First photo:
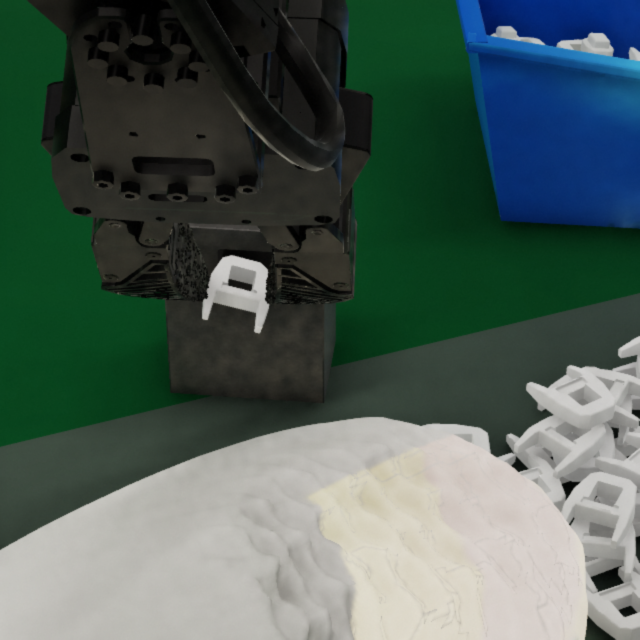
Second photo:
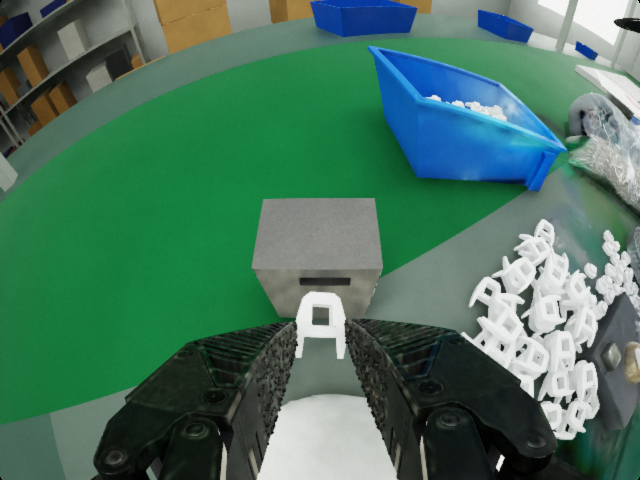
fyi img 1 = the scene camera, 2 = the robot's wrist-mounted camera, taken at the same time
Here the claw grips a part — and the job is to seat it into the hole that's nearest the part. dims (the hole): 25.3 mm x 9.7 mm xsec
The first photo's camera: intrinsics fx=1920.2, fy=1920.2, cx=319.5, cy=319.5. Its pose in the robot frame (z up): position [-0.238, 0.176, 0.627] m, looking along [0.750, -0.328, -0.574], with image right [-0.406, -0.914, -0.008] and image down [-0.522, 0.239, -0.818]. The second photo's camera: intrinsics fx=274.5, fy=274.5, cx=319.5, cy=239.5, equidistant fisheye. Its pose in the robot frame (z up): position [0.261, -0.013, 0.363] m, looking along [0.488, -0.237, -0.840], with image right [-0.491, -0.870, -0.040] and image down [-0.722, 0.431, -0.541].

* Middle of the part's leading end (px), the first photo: (244, 264)
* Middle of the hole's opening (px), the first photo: (252, 261)
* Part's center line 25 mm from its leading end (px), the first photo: (234, 310)
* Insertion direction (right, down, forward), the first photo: [0.11, -0.57, 0.81]
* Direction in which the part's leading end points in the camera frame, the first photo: [0.11, -0.67, 0.73]
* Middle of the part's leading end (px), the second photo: (321, 293)
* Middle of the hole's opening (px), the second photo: (324, 281)
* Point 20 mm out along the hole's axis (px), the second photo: (324, 321)
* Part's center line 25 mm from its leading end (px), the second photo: (320, 347)
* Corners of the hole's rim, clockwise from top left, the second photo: (298, 277), (351, 277), (350, 285), (300, 285)
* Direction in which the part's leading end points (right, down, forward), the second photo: [0.01, -0.90, 0.43]
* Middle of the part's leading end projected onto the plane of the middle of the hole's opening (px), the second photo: (321, 278)
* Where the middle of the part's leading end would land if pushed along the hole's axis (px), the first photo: (247, 252)
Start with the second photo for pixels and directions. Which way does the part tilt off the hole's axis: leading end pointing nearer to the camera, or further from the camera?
Nearer
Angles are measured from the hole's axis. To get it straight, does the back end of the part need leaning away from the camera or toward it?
Toward the camera
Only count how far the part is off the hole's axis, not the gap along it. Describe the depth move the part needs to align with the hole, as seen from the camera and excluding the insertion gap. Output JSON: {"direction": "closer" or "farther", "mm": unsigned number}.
{"direction": "farther", "mm": 3.8}
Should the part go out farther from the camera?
Yes
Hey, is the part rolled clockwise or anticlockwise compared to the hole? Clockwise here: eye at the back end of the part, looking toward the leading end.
Clockwise
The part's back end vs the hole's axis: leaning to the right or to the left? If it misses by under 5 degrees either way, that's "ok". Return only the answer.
ok
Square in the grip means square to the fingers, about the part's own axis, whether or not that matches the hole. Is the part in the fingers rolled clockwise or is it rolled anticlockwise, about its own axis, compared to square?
Clockwise
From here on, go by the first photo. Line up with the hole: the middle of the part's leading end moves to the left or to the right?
Right
